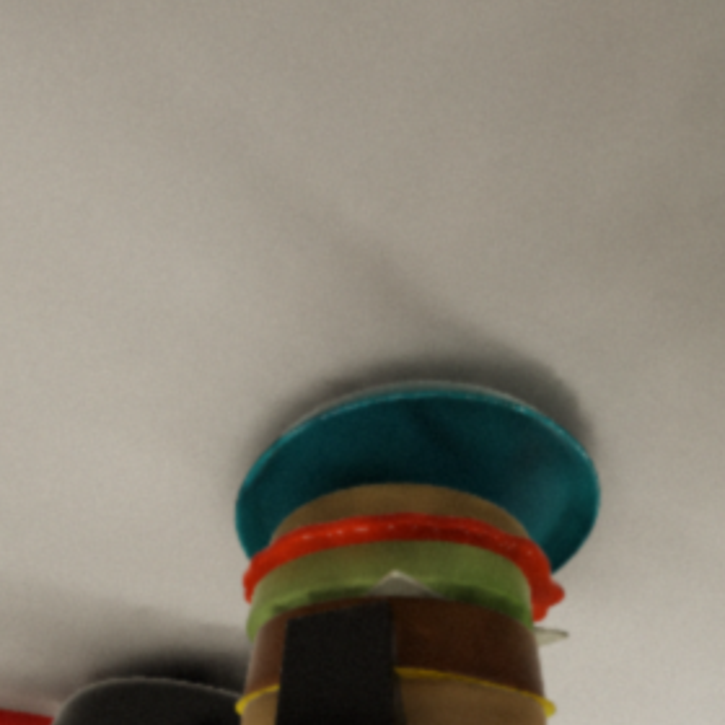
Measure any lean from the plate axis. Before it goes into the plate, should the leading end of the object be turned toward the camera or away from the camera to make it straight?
away

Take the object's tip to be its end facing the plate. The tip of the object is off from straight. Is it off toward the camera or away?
toward

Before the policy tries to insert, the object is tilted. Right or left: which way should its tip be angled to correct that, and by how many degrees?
Left, 5.4 degrees

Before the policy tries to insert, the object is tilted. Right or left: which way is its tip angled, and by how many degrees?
Right, 5.4 degrees

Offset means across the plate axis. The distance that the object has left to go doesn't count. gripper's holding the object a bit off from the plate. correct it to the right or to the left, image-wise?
to the right

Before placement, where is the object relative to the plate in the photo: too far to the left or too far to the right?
It's too far to the left.
